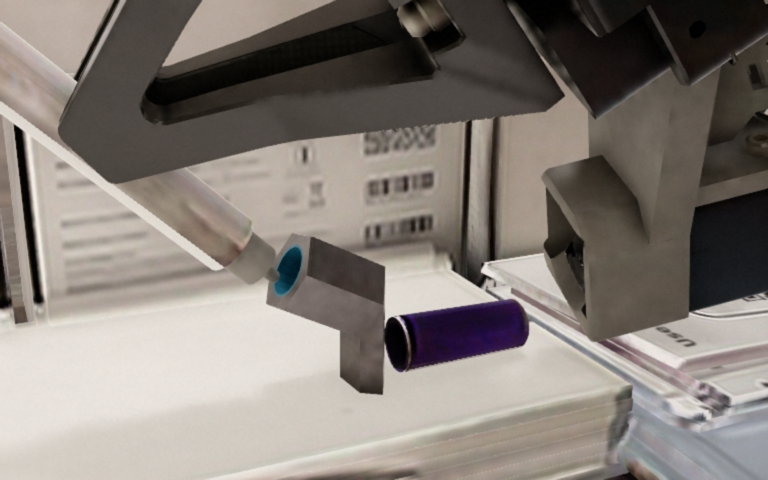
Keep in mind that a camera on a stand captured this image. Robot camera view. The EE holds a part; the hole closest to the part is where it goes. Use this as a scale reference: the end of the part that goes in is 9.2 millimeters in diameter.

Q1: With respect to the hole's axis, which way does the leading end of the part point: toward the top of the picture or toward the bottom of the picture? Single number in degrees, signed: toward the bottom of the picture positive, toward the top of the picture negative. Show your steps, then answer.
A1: Leading end at (278, 279)
50 mm back along its center line: (83, 131)
If it were straight, that would be at (44, 191)
The difference has a component of 70.2 px toward the top of the picture
At about 5.49 px/mm, that's 70.2 / 5.49 = 12.8 mm
Its back end leans asin(12.8 / 50) = 15° that way, so its leading end points toward the bottom of the picture
Answer: +15
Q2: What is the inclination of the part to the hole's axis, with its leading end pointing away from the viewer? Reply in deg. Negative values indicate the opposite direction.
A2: +3
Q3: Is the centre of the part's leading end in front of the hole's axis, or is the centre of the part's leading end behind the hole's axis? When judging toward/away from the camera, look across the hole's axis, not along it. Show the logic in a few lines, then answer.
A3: Leading end at (278, 279), hole at (287, 270)
Gap along the axis ≈ 0.6 mm
Pushed straight in, it lands at (280, 280)
Its miss has a component of 3.5 px away from the viewer
Scale that way ≈ 2.02 px/mm
Offset = 3.5 / 2.02 = 1.7 mm
Answer: Behind
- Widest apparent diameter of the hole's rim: 50 px
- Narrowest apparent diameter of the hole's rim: 21 px
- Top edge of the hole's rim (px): (297, 247)
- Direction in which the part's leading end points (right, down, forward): [0.65, 0.56, 0.51]
